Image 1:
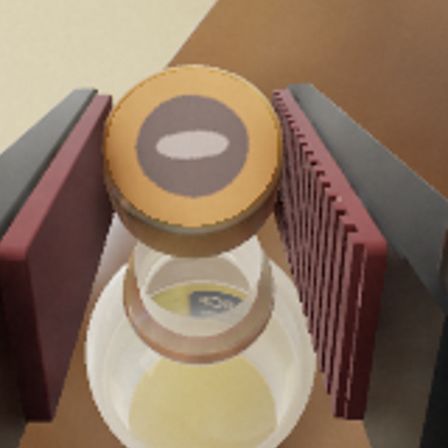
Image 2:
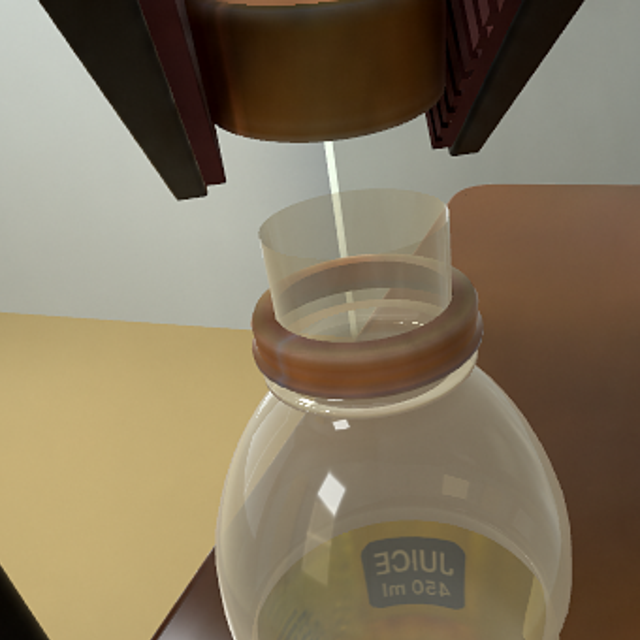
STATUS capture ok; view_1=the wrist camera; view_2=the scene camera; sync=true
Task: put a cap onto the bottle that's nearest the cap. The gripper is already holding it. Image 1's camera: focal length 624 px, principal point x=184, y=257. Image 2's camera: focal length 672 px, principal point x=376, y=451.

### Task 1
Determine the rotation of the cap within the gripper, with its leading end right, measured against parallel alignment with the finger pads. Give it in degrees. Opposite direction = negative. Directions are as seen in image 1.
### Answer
0
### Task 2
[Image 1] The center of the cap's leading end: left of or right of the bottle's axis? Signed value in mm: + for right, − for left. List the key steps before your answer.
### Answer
Leading end at x=193, y=177, bottle at x=198, y=280
Gap along the axis ≈ 25.6 mm
Pushed straight on, it lands at x=195, y=239
Its miss has a component of 2.0 px left
Scale that way ≈ 4.47 px/mm
Offset = 2.0 / 4.47 = 0.4 mm
=> -0.4
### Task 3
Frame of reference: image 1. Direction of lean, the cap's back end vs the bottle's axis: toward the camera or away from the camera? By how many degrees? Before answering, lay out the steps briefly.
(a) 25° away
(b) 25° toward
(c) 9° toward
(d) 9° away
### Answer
If it were straight, the cap would be seen about 33° from end-on
It's seen about 24° from end-on
Its back end leans 33 - 24 = 9° toward the camera, so its leading end points away from the camera
=> c
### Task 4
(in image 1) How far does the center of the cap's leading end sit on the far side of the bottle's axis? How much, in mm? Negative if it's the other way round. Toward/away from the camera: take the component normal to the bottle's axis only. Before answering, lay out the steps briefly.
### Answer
Image 1: leading end at x=193, y=177, bottle at x=198, y=280
Image 2: leading end at x=323, y=91, bottle at x=362, y=297
Let g be the gap along the axis, d the offset away from image 1's camera, and s the offset to the right in image 1
s ≈ -0.4 mm
In image 1 it looks 19.5 mm out along the axis: 0.4 g + 0.92 d = 19.5
In image 2 it looks 27.4 mm out along the axis: 0.9 g + 0.42 d + 0.07 s = 27.4
Solving: g = 25.8 mm, d = 10.0 mm
=> 10.0
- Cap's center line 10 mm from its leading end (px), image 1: x=192, y=154
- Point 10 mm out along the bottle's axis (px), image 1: x=198, y=260
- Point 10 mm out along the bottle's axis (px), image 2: x=355, y=230
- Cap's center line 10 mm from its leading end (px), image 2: x=314, y=4
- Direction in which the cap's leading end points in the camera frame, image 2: [0.06, 0.67, 0.74]
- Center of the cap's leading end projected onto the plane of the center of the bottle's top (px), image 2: x=347, y=271
